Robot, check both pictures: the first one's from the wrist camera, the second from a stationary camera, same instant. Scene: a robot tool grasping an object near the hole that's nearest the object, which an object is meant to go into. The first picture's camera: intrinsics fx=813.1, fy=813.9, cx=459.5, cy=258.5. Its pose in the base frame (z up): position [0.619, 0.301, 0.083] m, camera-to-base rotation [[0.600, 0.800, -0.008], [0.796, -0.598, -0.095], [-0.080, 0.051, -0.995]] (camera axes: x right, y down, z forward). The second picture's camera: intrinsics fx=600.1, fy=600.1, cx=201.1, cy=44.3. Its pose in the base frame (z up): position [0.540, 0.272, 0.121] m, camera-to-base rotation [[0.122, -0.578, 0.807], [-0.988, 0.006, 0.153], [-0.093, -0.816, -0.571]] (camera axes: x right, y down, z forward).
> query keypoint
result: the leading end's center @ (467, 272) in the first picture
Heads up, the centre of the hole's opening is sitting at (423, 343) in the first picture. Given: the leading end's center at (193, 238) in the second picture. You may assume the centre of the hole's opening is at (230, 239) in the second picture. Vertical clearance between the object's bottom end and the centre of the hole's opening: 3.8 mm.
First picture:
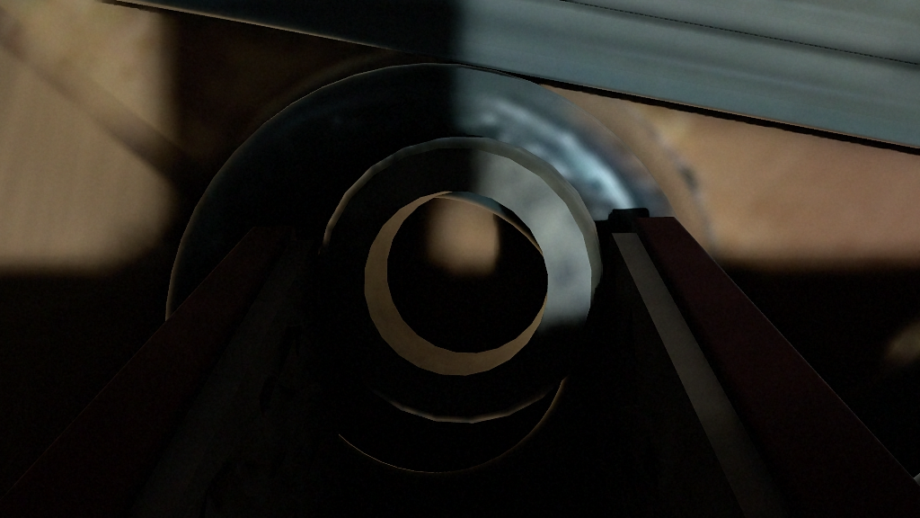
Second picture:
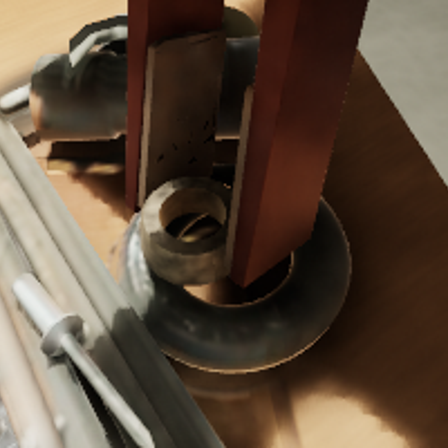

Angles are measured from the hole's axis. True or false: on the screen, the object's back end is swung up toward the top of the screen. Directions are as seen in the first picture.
False
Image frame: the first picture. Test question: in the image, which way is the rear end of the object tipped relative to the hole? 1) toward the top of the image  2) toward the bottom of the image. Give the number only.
2
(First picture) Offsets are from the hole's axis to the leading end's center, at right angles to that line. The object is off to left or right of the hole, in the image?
Right
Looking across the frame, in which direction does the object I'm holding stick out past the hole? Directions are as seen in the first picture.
To the right.
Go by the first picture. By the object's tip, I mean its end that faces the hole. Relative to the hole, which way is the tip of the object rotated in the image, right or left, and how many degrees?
Right, 2 degrees
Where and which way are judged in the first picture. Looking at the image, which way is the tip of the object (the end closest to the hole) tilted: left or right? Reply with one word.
right
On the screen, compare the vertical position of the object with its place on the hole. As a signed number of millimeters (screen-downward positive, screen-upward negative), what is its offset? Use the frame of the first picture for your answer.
-6.8 mm
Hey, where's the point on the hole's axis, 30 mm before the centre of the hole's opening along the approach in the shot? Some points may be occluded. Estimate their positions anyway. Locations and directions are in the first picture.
(354, 429)
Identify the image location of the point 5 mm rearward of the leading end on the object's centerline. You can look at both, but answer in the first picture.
(460, 279)
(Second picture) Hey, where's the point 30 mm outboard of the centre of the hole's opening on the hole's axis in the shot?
(220, 141)
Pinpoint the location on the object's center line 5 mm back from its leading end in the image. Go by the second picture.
(193, 223)
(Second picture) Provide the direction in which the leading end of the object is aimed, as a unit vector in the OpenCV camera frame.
[0.03, 0.82, 0.57]
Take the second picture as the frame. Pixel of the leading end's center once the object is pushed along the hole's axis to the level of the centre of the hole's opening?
(195, 249)
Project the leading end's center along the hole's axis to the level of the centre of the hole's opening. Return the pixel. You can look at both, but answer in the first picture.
(470, 269)
